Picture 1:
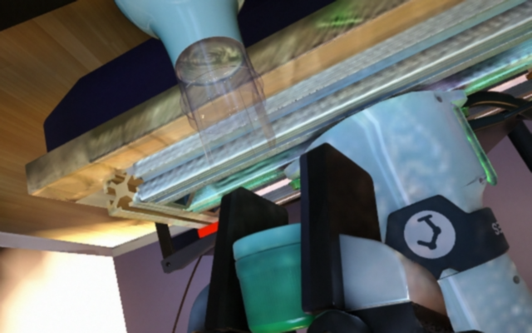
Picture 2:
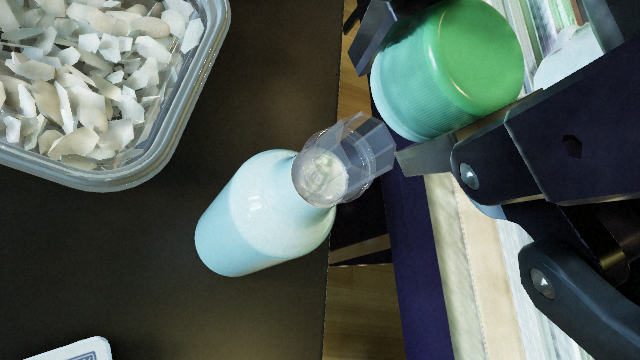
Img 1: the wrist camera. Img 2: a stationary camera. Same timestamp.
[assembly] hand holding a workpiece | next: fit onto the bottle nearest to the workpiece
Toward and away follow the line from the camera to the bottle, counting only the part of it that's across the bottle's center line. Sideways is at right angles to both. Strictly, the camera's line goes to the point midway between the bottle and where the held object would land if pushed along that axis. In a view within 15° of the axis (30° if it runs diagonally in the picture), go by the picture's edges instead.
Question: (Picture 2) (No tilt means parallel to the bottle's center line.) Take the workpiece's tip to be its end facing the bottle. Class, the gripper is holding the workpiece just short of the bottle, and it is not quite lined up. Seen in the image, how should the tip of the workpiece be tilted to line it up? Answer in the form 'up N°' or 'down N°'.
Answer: down 5°
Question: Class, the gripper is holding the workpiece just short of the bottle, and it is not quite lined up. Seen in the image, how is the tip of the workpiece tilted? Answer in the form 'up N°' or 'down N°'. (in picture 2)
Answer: up 5°
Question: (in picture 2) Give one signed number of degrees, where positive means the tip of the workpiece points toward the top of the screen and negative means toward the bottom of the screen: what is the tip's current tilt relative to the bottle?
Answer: 5
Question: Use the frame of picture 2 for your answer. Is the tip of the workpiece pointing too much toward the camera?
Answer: No
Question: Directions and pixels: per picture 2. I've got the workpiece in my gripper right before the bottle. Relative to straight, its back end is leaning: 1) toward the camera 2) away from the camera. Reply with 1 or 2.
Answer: 1
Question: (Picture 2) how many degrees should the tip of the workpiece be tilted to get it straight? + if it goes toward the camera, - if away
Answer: +6°
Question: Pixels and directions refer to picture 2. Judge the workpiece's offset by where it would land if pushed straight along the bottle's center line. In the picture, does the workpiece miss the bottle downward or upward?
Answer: It misses upward in the picture.
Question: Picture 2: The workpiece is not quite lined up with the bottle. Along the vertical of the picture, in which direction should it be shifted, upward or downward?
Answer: Downward
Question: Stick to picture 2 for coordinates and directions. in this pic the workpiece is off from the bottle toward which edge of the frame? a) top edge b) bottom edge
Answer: a
